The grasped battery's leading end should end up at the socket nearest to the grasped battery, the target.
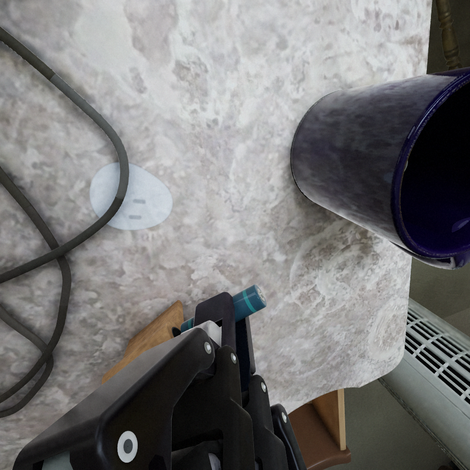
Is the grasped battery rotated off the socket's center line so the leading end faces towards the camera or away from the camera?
away

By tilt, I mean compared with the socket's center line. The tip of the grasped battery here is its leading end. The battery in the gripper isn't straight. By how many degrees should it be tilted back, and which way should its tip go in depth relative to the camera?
10°, tip toward the camera

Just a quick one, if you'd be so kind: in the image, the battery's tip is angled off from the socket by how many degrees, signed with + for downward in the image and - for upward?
-11°
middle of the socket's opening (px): [180, 338]
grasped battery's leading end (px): [186, 334]
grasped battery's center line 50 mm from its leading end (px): [261, 294]
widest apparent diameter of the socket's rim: 25 px
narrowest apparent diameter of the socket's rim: 9 px
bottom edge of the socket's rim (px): [188, 348]
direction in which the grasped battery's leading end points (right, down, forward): [-0.84, 0.50, 0.20]
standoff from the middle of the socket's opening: 5.1 mm
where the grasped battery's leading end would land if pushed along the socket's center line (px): [179, 339]
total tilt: 14 deg
